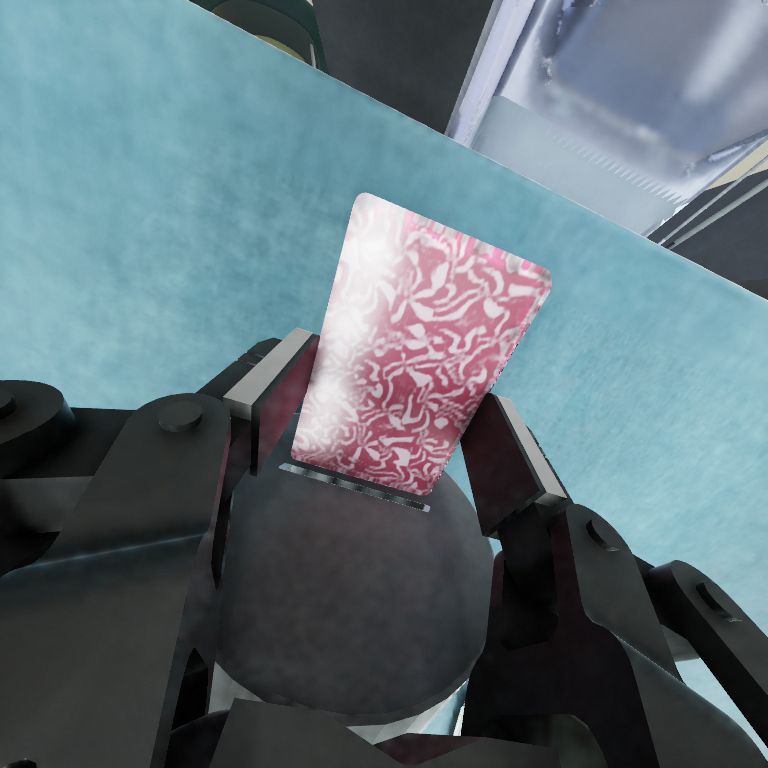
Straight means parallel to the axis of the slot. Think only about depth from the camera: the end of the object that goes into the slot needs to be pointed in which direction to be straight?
Toward the camera
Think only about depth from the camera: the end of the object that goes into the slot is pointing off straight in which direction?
Away from the camera
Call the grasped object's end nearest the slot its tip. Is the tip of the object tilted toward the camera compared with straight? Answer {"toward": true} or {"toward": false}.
{"toward": false}
